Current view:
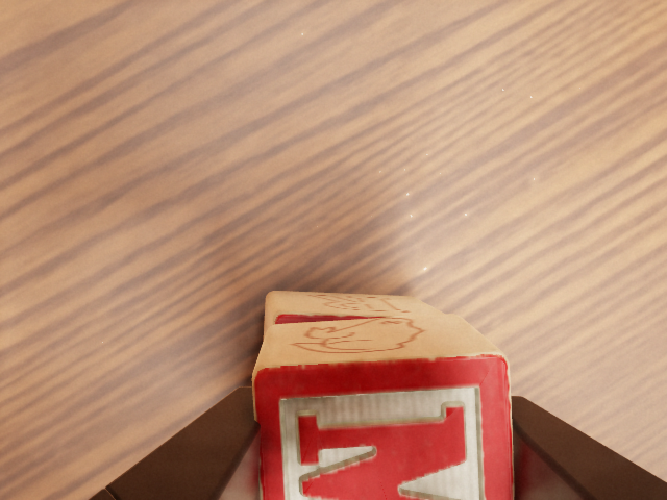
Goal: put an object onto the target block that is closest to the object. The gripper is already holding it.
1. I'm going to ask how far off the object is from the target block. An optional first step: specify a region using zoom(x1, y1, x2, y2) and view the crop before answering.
zoom(230, 150, 580, 500)
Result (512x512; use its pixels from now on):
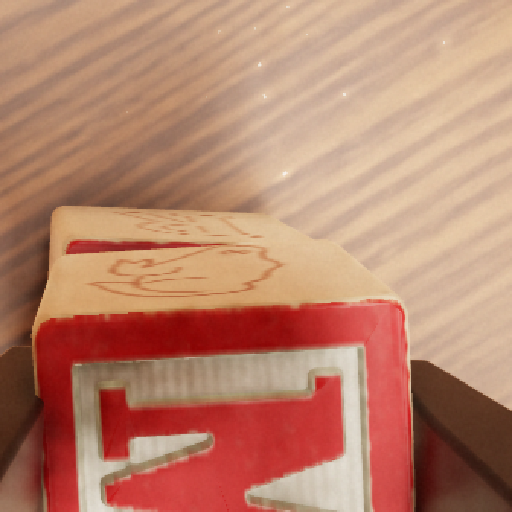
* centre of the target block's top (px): (193, 378)
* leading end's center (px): (203, 387)
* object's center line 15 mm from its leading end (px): (214, 432)
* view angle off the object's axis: 16.3°
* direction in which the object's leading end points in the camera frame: [-0.03, -0.07, 1.00]
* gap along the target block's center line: 5 mm
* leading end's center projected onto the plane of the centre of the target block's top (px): (196, 375)
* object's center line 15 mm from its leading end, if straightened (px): (230, 430)

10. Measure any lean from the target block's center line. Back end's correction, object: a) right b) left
a

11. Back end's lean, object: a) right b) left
b

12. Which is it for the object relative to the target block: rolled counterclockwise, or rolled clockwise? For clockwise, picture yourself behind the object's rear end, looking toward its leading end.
counterclockwise

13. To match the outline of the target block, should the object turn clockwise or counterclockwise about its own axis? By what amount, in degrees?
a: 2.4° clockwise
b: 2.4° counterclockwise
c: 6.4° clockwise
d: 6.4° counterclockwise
c

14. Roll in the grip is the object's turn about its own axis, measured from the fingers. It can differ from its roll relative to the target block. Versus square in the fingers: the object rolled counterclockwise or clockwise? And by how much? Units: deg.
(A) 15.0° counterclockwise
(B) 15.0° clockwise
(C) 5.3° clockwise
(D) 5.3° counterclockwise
D

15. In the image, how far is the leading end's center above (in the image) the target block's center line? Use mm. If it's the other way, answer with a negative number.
0
